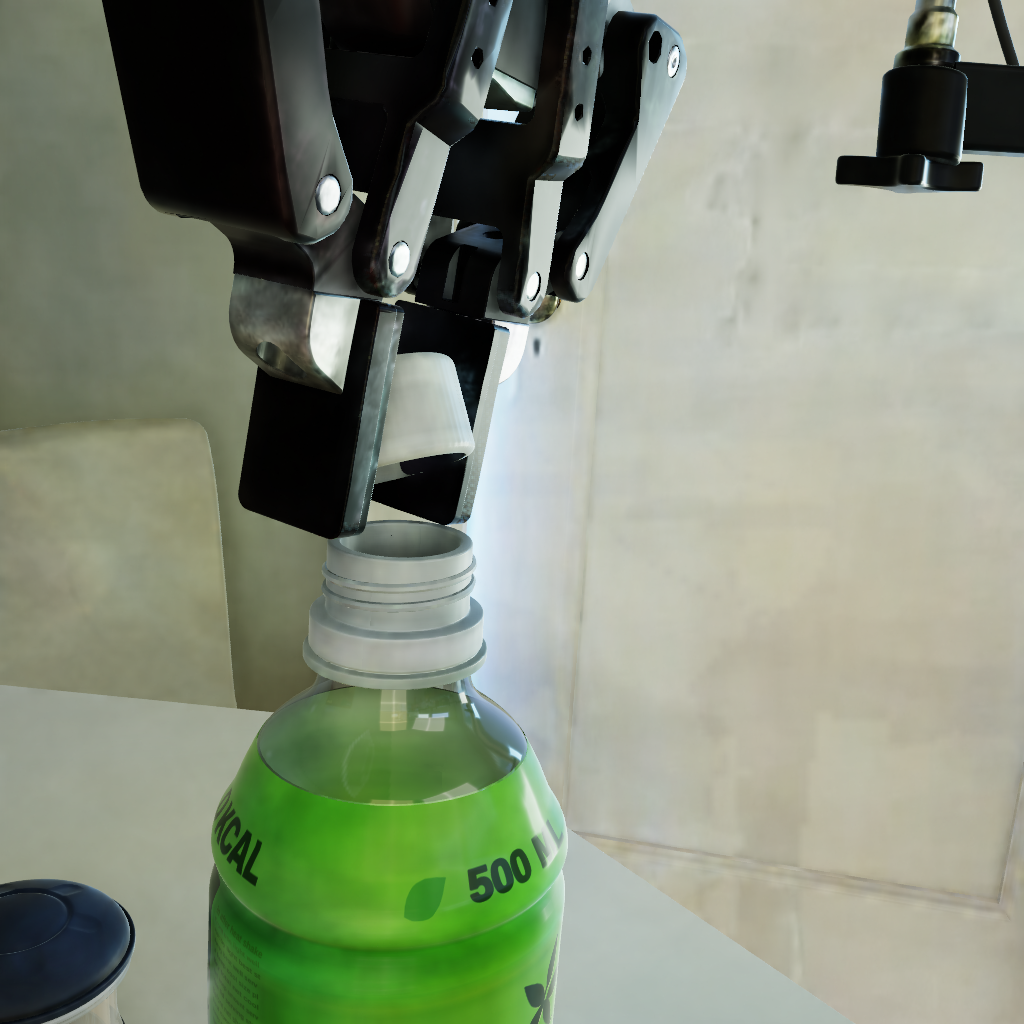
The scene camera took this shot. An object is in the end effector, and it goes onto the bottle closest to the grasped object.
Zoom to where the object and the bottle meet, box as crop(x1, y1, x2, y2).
crop(300, 310, 630, 640)
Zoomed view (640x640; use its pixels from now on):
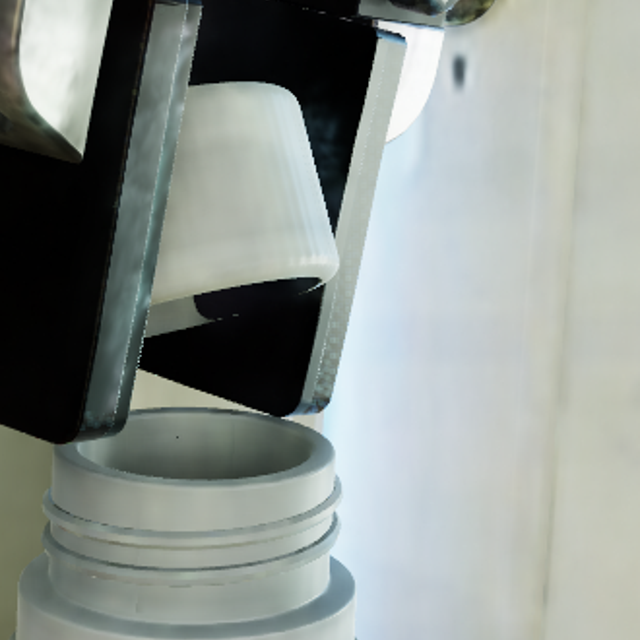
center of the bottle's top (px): (195, 443)
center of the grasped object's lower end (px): (178, 315)
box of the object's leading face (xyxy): [12, 271, 342, 356]
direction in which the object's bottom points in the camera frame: [0.24, 0.97, -0.04]
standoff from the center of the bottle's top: 11.5 mm

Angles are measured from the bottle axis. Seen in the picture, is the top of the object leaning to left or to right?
left

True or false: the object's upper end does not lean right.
true

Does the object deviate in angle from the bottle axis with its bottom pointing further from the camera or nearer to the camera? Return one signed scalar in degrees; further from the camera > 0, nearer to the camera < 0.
-19.2

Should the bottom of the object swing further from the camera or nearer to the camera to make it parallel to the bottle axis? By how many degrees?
further, 19.2°

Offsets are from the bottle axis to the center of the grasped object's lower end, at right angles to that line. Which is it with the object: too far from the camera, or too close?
Too far from the camera, 1.0 mm.

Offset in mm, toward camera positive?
-1.0 mm
